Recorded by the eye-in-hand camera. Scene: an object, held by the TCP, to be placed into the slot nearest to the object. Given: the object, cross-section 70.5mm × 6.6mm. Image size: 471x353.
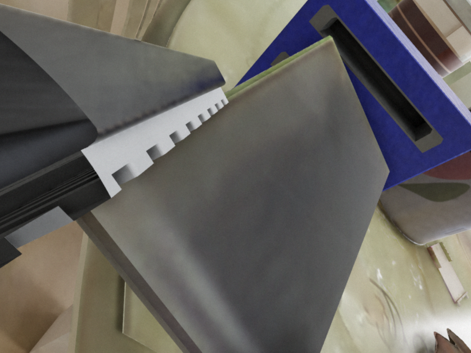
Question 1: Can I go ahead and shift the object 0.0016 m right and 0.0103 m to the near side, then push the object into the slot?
No. Swing the object's rear end 4° right and 7° to the near side, pivoting on its leading end. Roll it 18° counterclockwise, as seen from its rear end. Then make that move, and slide it straight in.

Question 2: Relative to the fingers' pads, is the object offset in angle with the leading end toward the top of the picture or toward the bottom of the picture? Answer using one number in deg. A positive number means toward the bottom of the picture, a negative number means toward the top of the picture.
-1
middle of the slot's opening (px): (376, 80)
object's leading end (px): (357, 109)
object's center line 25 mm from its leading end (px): (337, 135)
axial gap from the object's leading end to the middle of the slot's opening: 0.0186 m
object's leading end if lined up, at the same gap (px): (370, 91)
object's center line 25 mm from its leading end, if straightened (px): (344, 132)
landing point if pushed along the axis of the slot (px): (363, 97)
